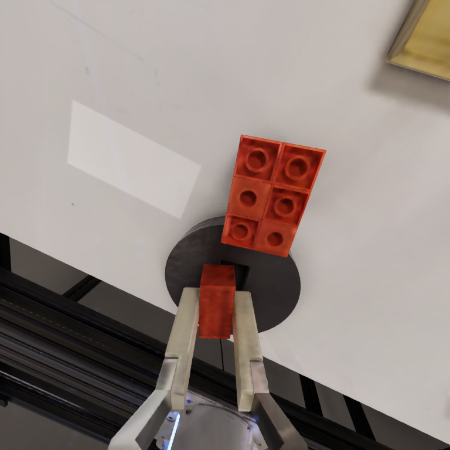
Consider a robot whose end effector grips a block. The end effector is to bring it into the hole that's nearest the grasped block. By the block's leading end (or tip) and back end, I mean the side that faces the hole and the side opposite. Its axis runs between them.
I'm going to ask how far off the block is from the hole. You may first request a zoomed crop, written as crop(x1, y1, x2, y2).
crop(170, 220, 280, 330)
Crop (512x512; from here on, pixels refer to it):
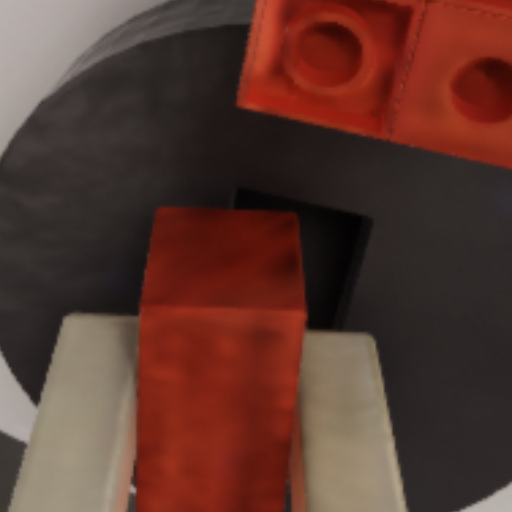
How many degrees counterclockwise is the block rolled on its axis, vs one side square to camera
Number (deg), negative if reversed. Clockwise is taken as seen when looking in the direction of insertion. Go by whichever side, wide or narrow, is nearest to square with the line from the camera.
-1
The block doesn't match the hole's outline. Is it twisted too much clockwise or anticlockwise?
anticlockwise
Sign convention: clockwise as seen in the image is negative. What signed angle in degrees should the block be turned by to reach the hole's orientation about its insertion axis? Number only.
-6
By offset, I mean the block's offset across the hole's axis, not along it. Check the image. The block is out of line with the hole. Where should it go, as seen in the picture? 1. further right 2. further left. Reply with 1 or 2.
1
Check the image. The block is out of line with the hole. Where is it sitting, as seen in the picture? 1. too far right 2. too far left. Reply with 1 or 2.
2
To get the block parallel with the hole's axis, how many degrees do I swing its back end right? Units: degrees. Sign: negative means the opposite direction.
-9
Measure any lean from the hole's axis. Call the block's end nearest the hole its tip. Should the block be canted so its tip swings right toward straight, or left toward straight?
Right
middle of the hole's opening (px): (275, 316)
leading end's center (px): (219, 325)
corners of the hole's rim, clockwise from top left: (233, 184), (374, 218), (313, 433), (189, 401)
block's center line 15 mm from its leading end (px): (217, 380)
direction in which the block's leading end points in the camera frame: [-0.01, -0.38, 0.92]
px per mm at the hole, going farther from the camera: 3.6
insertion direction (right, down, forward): [0.14, -0.38, 0.92]
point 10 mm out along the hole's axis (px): (269, 350)
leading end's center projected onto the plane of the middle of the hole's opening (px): (224, 307)
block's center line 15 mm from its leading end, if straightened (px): (205, 379)
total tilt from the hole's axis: 9°
